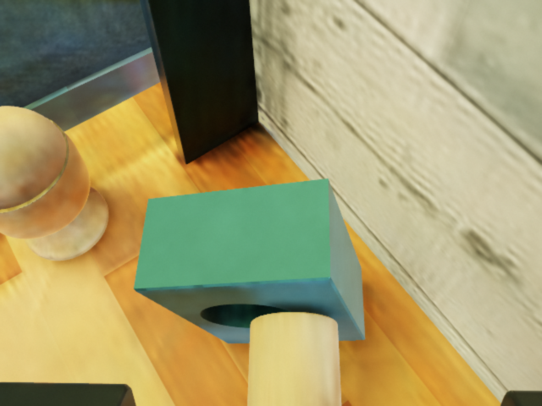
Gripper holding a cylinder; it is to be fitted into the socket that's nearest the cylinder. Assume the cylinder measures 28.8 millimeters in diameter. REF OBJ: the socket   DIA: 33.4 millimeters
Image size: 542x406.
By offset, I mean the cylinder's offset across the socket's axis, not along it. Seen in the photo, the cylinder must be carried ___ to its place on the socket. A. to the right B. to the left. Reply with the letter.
B
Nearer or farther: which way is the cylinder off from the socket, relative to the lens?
Nearer
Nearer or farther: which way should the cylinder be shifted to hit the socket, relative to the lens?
Farther
